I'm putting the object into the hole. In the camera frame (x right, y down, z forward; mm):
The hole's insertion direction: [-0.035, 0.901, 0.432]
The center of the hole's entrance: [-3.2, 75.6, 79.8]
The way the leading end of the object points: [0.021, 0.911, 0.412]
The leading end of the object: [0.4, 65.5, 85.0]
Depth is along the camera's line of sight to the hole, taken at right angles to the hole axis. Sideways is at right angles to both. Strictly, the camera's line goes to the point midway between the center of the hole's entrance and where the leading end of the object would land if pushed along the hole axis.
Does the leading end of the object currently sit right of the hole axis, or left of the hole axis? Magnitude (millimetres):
Right, 2.9 mm

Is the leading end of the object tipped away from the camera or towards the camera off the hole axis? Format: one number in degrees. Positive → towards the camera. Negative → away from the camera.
+1

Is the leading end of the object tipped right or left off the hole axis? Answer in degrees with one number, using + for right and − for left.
+3

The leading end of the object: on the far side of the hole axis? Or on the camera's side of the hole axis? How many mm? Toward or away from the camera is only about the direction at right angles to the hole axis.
Far side, 9.2 mm
